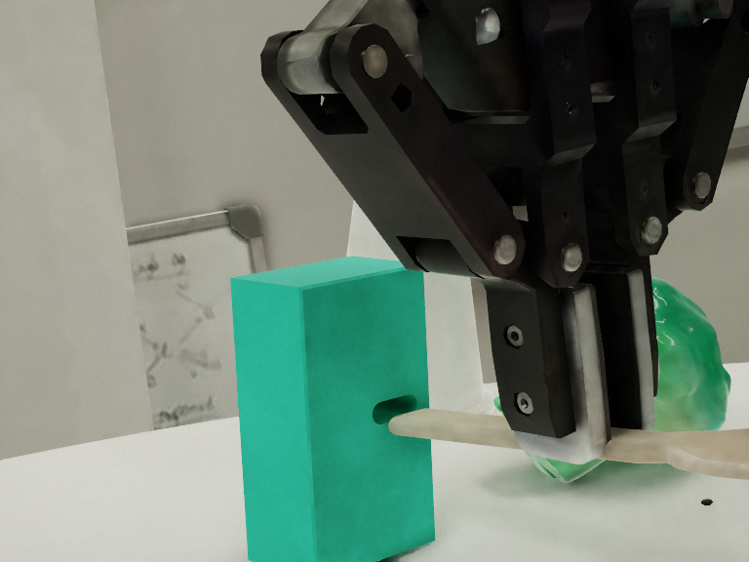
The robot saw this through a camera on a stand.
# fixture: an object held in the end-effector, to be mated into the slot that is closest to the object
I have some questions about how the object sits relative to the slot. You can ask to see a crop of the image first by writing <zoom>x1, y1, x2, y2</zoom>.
<zoom>330, 290, 570, 530</zoom>
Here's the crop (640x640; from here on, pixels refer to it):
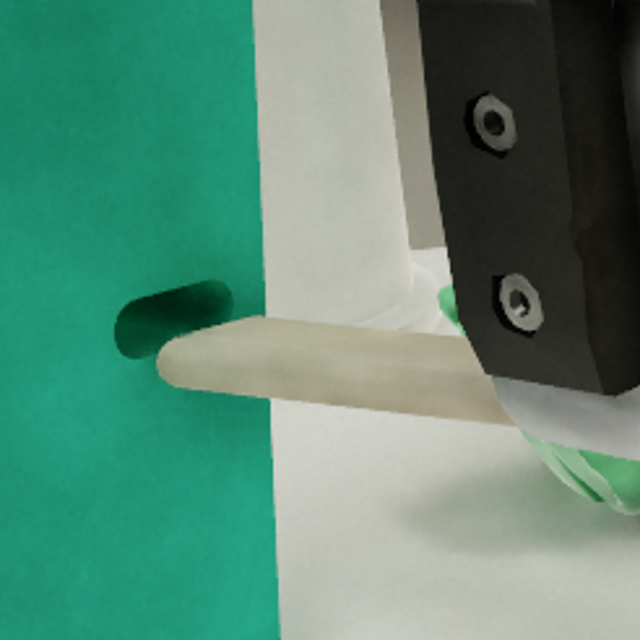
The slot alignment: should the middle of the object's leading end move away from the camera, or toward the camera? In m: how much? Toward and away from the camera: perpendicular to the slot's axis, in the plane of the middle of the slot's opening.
toward, 0.003 m
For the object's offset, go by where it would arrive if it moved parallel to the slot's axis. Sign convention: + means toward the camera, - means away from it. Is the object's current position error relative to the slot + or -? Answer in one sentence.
The error is -.
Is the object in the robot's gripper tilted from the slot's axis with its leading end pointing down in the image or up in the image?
down
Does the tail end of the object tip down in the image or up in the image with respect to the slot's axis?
up
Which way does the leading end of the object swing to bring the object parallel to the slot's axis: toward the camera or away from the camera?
toward
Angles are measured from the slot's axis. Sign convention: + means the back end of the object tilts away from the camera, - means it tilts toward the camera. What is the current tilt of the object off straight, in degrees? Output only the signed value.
-4
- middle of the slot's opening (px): (174, 319)
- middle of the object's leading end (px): (210, 350)
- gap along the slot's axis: 0.002 m
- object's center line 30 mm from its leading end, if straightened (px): (457, 403)
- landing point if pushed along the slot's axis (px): (194, 347)
